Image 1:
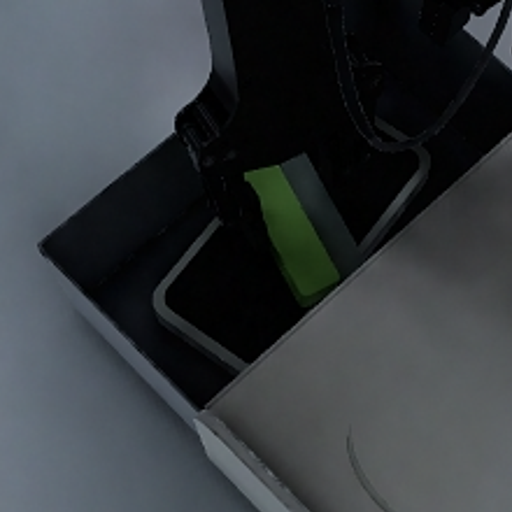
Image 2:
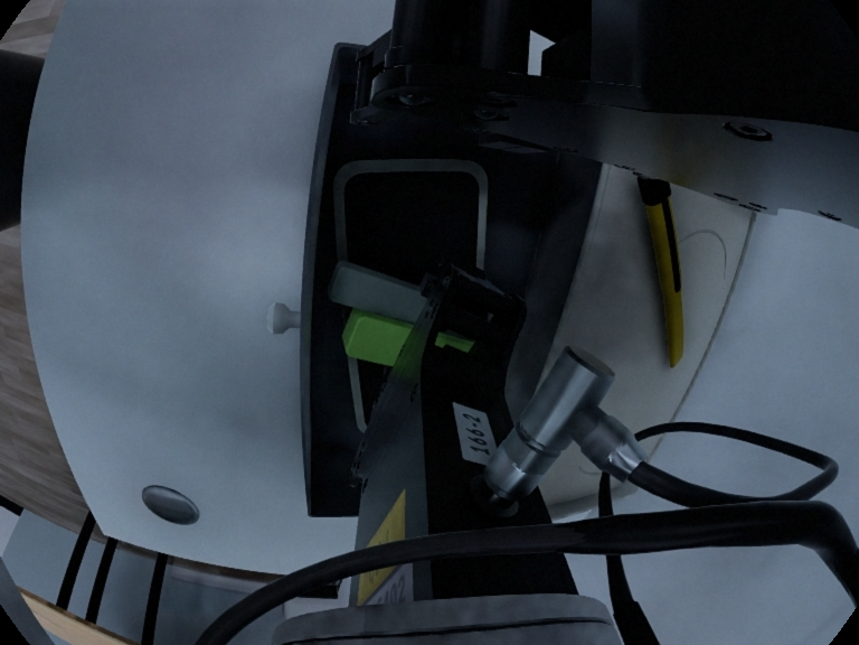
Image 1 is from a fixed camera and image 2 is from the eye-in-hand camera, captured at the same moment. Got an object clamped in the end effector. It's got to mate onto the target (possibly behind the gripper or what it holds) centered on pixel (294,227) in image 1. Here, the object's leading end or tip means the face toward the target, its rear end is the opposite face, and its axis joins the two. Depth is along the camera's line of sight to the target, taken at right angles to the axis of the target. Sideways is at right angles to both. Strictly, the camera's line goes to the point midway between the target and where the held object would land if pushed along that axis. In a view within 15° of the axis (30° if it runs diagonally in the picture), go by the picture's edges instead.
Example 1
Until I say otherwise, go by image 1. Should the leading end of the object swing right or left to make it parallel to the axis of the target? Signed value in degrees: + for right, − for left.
+2.4
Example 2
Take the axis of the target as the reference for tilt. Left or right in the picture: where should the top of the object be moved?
Left
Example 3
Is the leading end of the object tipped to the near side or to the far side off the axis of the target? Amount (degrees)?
5.3° to the far side
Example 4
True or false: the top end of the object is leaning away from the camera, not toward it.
False
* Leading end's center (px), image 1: (295, 221)
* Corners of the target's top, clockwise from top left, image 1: (326, 82), (440, 155), (260, 387), (141, 303)
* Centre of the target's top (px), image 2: (415, 317)
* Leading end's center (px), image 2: (419, 324)
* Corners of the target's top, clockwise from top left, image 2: (331, 161), (490, 160), (472, 421), (359, 439)
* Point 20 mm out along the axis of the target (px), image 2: (423, 334)
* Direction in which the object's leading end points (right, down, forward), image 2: [-0.32, -0.46, 0.83]
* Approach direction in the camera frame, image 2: [-0.24, -0.42, 0.87]
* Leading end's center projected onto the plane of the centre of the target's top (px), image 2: (416, 318)
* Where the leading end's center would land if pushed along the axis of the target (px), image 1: (295, 229)
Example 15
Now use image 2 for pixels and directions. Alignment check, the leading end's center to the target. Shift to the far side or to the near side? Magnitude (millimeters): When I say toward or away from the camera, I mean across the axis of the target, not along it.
0.8 mm to the near side
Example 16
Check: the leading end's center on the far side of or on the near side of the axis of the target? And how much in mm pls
0.8 mm to the far side
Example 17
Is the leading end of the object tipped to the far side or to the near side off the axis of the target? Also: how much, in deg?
4.7° to the near side
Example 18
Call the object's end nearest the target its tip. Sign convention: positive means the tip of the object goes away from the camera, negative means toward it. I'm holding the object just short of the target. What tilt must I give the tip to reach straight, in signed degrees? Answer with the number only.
4.7
